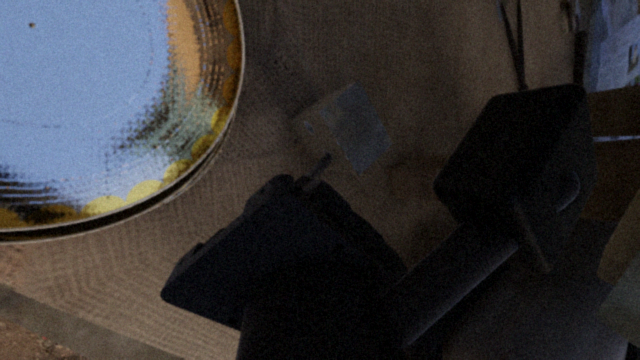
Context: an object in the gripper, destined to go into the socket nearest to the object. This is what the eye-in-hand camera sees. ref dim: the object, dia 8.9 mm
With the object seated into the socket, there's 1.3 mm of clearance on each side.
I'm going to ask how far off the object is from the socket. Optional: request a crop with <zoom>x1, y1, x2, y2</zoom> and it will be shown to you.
<zoom>280, 110, 380, 210</zoom>
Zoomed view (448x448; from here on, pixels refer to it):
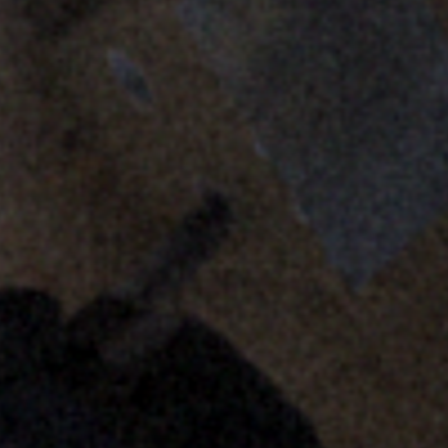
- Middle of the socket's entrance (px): (215, 202)
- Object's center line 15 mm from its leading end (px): (166, 270)
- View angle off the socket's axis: 70°
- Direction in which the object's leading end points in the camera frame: [0.64, -0.67, 0.39]
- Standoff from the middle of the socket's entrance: 3.0 mm
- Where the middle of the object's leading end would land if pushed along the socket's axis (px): (224, 212)
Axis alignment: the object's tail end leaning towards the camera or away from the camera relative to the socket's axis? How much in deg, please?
9° towards
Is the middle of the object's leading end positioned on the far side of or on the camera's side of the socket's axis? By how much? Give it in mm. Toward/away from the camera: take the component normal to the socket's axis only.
Hard to tell from this view: somewhere between 2.0 mm to the camera's side and 10.0 mm to the far side. I'd look again from closer, or from another side.
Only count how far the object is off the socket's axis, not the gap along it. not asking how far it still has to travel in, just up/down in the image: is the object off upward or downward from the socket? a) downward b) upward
a
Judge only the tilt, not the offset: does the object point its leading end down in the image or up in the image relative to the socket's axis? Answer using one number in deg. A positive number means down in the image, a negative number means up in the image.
-4
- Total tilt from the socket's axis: 10°
